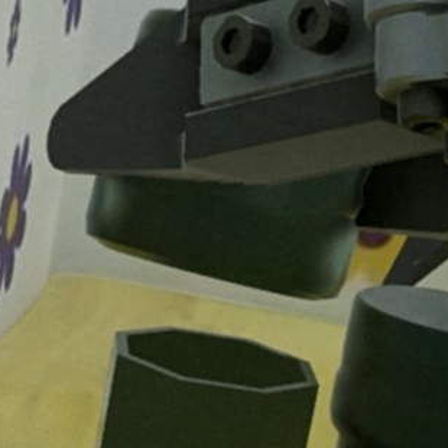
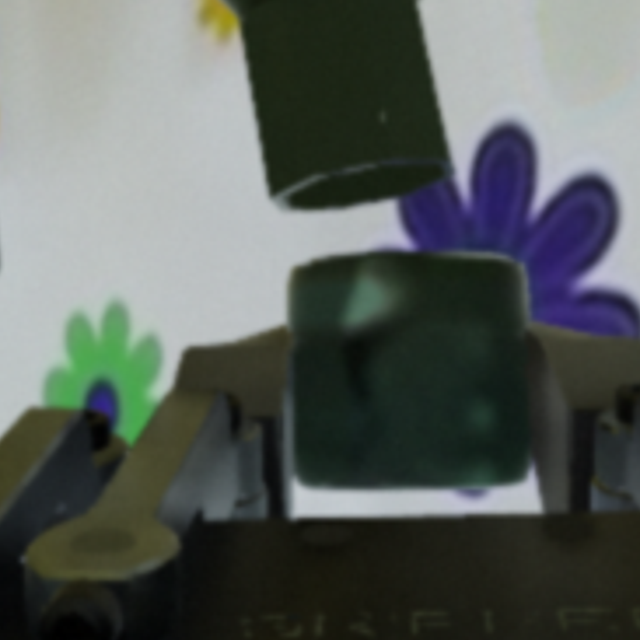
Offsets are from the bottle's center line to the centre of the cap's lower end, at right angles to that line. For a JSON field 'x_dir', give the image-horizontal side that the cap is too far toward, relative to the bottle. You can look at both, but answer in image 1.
left
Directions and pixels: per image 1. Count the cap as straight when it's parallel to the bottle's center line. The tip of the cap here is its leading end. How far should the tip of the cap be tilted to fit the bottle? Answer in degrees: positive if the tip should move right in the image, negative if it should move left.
+3.8°
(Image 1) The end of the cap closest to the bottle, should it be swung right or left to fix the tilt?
It should be swung right.
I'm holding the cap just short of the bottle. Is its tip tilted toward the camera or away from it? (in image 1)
Toward the camera.
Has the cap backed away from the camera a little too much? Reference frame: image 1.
No
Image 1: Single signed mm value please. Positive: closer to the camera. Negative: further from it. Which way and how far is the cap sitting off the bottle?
3
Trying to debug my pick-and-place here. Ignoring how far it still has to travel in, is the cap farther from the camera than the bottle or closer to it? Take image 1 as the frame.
Closer
